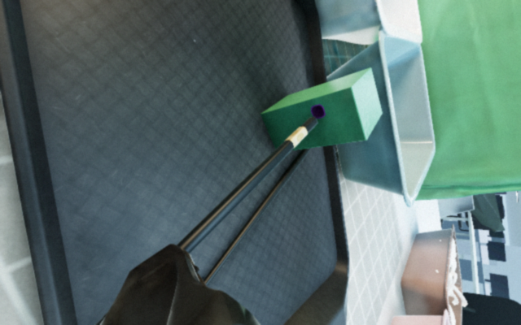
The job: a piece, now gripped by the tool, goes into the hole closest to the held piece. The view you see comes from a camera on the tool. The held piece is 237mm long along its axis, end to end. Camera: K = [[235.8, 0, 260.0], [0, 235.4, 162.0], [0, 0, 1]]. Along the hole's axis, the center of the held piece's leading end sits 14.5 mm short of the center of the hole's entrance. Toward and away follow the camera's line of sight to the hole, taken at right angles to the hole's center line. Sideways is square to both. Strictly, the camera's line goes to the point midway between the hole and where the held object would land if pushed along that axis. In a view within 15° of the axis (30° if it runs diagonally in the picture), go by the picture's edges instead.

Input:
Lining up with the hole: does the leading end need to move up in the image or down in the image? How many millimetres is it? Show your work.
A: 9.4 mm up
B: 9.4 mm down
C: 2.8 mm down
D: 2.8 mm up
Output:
Leading end at [313, 120], hole at [317, 111]
Gap along the axis ≈ 14.5 mm
Pushed straight in, it lands at [320, 113]
Its miss has a component of 3.4 px down in the image
Scale that way ≈ 1.2 px/mm
Offset = 3.4 / 1.2 = 2.8 mm
Answer: D
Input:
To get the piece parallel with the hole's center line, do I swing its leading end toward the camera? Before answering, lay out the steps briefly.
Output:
Leading end at [313, 120]
50 mm back along its center line: [279, 154]
If it were straight, that would be at [282, 150]
The difference has a component of 5.1 px away from the camera
At about 1.1 px/mm, that's 5.1 / 1.1 = 4.6 mm
Its back end leans asin(4.6 / 50) = 5° that way, so its leading end points toward the camera
Answer: no
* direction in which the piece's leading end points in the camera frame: [0.59, -0.56, 0.58]
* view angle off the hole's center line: 31 deg
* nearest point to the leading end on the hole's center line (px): [310, 118]
